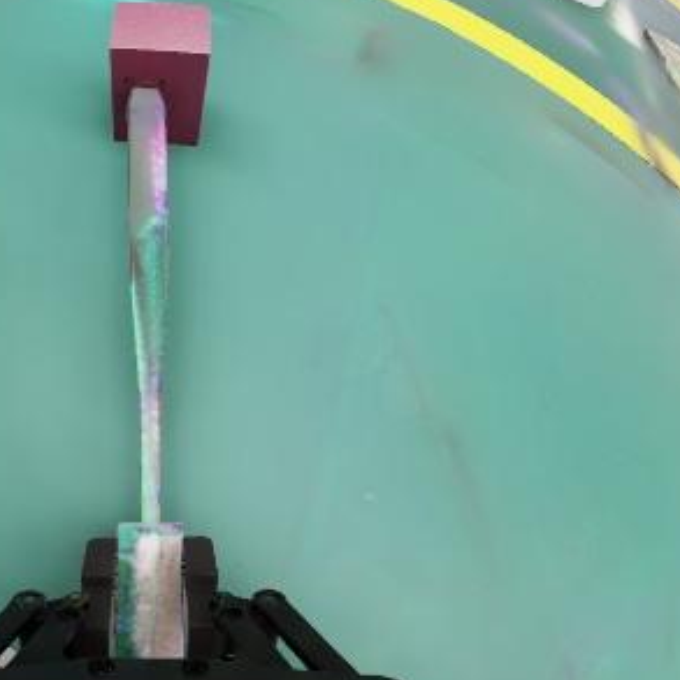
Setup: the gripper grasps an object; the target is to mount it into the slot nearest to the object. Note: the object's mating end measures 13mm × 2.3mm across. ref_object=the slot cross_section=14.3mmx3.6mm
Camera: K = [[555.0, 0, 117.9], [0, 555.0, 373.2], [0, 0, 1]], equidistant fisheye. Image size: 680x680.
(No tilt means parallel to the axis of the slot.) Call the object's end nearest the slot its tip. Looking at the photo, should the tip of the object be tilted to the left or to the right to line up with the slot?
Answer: To the right.

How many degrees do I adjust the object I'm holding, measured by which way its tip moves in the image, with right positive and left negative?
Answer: 4.5°

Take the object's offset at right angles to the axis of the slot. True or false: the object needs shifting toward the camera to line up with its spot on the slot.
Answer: True

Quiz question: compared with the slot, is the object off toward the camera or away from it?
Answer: Away from it

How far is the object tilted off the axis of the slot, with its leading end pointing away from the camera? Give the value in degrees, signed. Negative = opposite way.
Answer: -4.4

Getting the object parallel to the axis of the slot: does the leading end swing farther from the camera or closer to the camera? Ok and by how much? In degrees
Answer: Farther, 4.4 deg

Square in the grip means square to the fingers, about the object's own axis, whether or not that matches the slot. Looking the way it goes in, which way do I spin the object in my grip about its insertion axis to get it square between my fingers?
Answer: Counterclockwise

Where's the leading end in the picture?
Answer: [145, 89]

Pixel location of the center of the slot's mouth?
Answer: [143, 81]

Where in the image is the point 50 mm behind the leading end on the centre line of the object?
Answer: [148, 208]

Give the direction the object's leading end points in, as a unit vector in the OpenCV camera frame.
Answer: [0.01, -0.97, 0.24]

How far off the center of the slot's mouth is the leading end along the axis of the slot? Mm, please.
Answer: 2.0 mm

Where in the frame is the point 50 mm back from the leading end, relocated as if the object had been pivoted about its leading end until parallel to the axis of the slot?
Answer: [136, 200]

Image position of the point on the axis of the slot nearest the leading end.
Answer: [143, 85]
